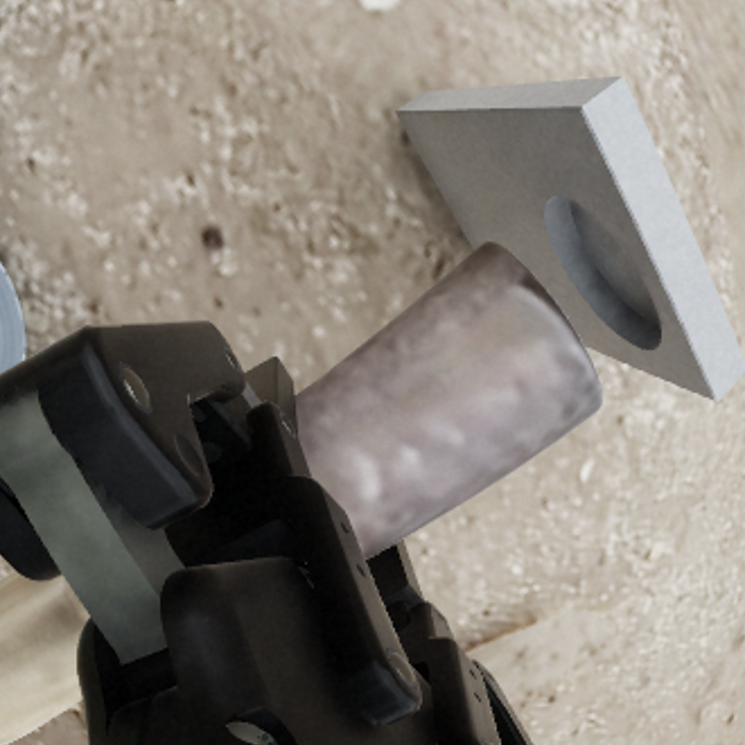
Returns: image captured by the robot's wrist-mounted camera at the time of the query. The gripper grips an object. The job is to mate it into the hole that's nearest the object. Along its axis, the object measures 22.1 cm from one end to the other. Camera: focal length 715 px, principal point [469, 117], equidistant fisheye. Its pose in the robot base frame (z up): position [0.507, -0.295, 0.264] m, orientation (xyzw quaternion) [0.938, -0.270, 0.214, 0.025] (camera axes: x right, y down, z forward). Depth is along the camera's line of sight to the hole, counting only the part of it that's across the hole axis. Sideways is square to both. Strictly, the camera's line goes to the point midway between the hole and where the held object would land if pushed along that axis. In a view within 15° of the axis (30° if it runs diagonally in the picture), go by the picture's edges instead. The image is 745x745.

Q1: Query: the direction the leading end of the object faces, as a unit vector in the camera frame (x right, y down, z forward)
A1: [0.78, -0.50, 0.38]

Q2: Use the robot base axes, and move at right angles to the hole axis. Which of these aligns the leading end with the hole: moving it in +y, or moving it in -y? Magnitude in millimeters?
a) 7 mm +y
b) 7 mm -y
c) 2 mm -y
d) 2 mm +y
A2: b

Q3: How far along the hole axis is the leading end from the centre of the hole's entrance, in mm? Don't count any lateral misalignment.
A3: 28 mm

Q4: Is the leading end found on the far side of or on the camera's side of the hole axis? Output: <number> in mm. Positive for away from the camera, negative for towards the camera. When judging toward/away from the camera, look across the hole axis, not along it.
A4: -14

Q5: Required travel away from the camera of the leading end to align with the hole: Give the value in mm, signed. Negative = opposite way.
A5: 14

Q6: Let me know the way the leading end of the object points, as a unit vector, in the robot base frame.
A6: [1.00, -0.02, 0.02]

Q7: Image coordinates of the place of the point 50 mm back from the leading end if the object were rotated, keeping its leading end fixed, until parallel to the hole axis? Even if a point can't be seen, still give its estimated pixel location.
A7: [390, 448]

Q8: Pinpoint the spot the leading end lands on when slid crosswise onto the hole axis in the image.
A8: [530, 336]

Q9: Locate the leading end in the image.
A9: [542, 327]

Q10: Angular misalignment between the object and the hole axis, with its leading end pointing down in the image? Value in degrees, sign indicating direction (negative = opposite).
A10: 2

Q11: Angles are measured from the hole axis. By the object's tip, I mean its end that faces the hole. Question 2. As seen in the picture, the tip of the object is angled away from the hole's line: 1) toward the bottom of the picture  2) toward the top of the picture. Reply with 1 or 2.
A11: 1

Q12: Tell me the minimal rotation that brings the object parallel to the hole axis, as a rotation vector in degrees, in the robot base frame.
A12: [0, 1, 1]

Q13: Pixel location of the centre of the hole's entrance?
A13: [601, 276]

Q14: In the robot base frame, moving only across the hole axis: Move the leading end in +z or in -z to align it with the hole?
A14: -z

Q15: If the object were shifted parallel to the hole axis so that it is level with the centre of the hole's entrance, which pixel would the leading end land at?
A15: [617, 262]
